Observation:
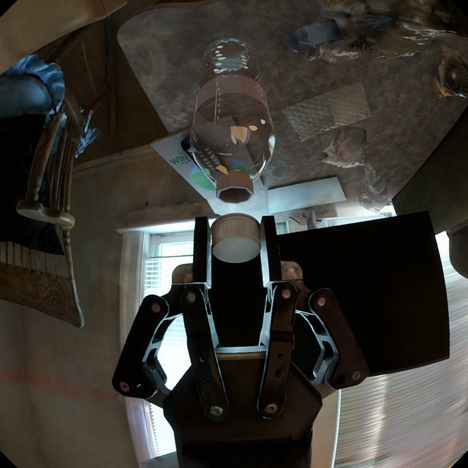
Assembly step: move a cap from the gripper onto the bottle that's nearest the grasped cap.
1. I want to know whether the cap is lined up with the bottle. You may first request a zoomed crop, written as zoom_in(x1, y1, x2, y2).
zoom_in(190, 160, 320, 290)
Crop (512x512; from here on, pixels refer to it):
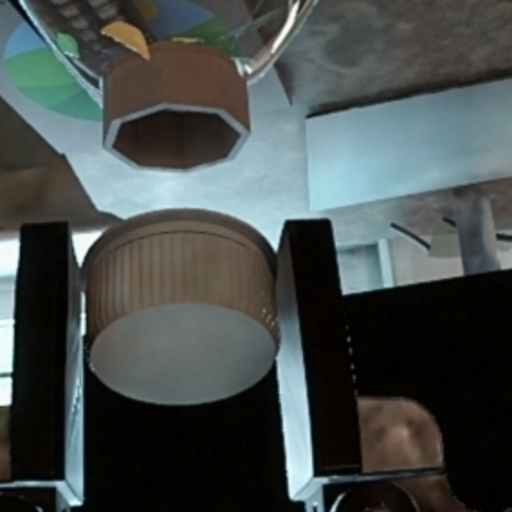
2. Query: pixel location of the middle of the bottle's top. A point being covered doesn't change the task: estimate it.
(176,141)
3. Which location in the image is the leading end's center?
(179,273)
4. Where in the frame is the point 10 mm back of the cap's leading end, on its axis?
(181,326)
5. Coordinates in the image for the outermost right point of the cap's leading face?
(278,269)
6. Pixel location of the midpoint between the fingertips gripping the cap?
(178,245)
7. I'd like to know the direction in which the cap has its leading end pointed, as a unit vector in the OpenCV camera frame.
[-0.03, -0.79, 0.61]
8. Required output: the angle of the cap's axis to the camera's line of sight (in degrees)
51
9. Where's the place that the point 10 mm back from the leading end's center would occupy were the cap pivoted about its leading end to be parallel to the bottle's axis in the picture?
(181,336)
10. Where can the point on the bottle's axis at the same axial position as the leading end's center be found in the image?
(180,272)
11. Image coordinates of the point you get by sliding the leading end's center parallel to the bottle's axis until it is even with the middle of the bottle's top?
(174,142)
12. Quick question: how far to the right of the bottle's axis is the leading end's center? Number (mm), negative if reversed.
-0.2
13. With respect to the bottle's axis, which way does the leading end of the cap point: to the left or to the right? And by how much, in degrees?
1° left
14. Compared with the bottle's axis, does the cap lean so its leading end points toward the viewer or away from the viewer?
Away
